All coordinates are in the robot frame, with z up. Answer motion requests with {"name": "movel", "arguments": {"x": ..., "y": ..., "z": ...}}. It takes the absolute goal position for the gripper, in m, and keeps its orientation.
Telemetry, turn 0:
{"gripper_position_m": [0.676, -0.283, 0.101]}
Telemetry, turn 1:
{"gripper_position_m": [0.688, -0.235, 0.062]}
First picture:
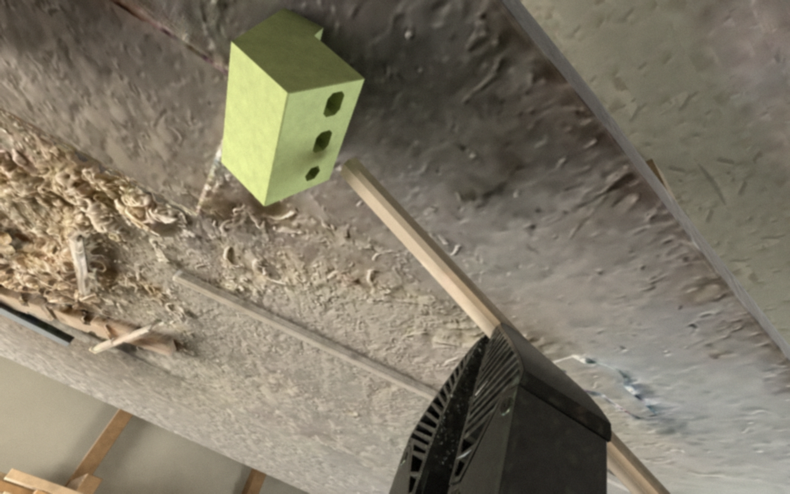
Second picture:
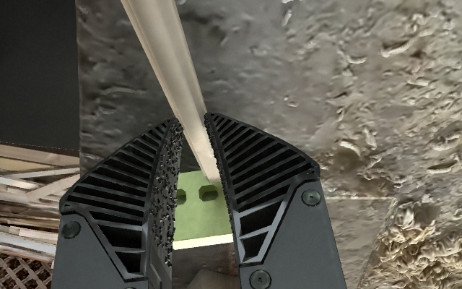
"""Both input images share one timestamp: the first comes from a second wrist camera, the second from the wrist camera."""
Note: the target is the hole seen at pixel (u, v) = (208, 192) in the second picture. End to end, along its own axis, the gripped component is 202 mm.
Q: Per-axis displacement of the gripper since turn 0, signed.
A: [0.012, 0.048, -0.039]
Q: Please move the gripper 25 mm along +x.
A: {"name": "movel", "arguments": {"x": 0.713, "y": -0.235, "z": 0.062}}
